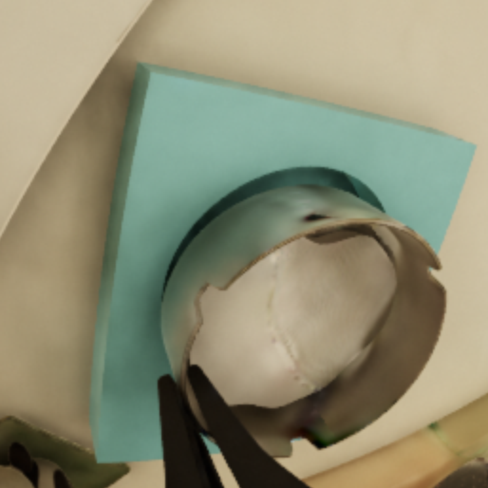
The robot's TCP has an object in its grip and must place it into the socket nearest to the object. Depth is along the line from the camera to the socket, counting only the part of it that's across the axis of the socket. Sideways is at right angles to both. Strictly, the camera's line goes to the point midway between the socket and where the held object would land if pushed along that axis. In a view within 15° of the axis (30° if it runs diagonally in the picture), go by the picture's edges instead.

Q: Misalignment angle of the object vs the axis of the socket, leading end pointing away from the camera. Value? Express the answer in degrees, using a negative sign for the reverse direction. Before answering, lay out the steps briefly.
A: If it were straight, the object would be seen about 45° from end-on
It's seen about 40° from end-on
Its rear end leans 45 - 40 = 5° toward the camera, so its leading end points away from the camera
Answer: +5
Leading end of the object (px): [286, 303]
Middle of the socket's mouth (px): [288, 287]
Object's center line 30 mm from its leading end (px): [330, 357]
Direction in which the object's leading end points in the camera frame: [-0.36, -0.23, 0.90]
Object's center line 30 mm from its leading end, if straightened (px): [333, 362]
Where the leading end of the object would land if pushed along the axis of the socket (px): [279, 295]
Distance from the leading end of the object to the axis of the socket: 3.8 mm
